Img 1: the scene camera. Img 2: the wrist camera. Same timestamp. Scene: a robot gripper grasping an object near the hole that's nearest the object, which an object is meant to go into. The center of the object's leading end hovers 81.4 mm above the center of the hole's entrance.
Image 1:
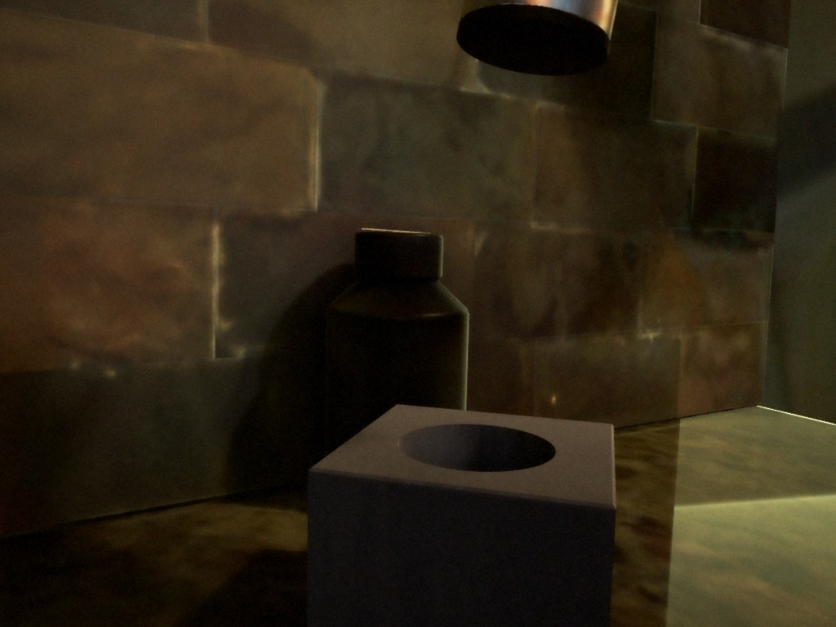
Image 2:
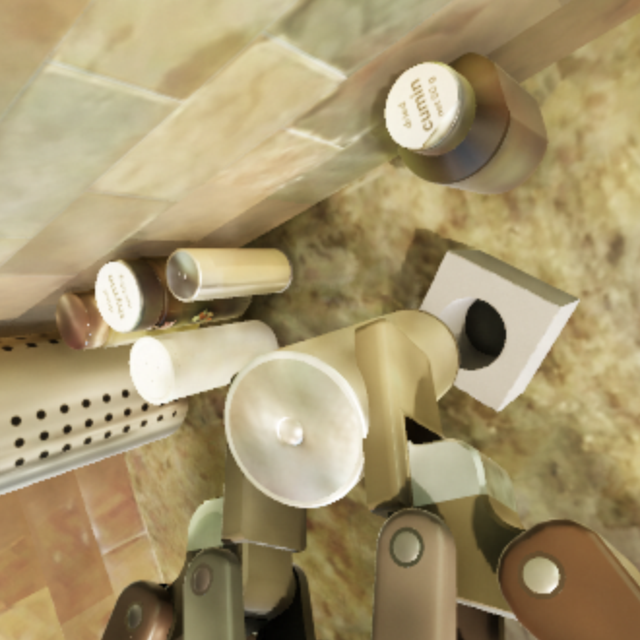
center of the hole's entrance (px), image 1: (476, 445)
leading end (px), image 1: (530, 50)
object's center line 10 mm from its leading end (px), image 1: (539, 1)
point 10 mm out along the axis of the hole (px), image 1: (477, 398)
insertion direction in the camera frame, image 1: [-0.02, 0.99, 0.10]
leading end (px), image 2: (410, 357)
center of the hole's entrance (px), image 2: (469, 334)
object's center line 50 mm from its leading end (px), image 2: (350, 393)
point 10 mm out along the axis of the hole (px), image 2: (461, 337)
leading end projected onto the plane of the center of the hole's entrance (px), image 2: (491, 327)
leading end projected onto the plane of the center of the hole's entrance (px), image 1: (515, 438)
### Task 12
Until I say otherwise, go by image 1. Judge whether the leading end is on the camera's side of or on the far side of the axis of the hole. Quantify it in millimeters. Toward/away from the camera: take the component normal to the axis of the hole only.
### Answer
far side, 6 mm
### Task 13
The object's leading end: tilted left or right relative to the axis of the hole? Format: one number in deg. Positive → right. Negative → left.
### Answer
-8
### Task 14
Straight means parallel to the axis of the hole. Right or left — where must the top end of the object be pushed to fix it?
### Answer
It must be pushed to the left.
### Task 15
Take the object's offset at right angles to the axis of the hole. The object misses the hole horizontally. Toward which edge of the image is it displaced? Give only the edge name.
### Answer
right
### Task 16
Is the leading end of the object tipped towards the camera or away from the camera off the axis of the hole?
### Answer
towards
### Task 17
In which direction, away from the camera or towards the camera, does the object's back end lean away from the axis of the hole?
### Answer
away
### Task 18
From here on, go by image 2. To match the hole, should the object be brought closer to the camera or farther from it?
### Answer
Farther
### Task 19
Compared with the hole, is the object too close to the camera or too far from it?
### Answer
Too close
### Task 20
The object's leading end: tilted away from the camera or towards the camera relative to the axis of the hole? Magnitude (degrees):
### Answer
away, 8°
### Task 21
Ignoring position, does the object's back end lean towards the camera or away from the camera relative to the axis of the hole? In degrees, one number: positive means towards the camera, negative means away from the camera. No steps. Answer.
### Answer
8
